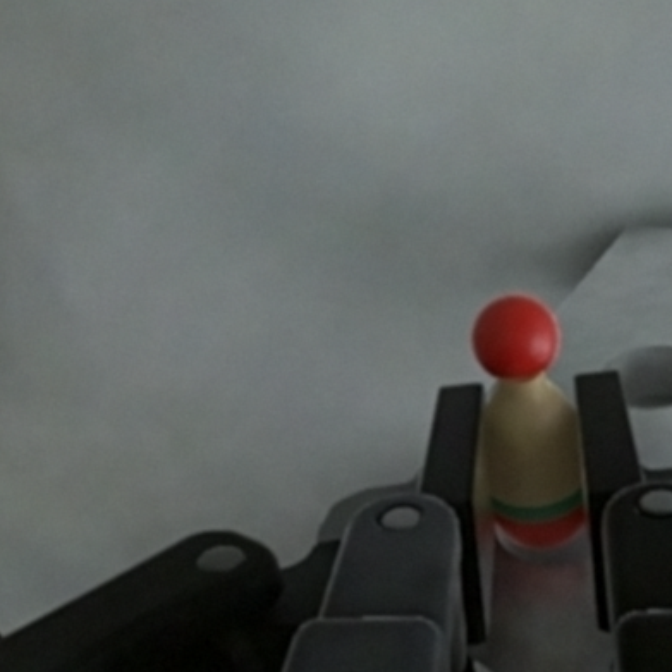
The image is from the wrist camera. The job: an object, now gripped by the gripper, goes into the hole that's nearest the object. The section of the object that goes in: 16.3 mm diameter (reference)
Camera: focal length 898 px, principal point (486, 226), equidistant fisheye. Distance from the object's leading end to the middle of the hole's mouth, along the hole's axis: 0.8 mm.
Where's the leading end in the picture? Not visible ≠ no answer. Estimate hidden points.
(544, 523)
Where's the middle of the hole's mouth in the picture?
(562, 517)
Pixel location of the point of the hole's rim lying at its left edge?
(495, 527)
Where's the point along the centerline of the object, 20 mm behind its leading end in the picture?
(528, 422)
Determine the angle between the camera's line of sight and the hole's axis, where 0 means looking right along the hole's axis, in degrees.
48
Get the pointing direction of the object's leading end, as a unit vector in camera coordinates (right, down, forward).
[0.15, 0.90, 0.41]
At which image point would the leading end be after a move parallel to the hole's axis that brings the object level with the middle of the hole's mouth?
(545, 527)
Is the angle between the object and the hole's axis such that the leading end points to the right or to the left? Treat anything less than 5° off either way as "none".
none
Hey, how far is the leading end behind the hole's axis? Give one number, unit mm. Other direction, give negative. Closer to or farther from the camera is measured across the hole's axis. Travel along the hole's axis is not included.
-1.6
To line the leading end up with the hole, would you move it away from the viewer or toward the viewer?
away
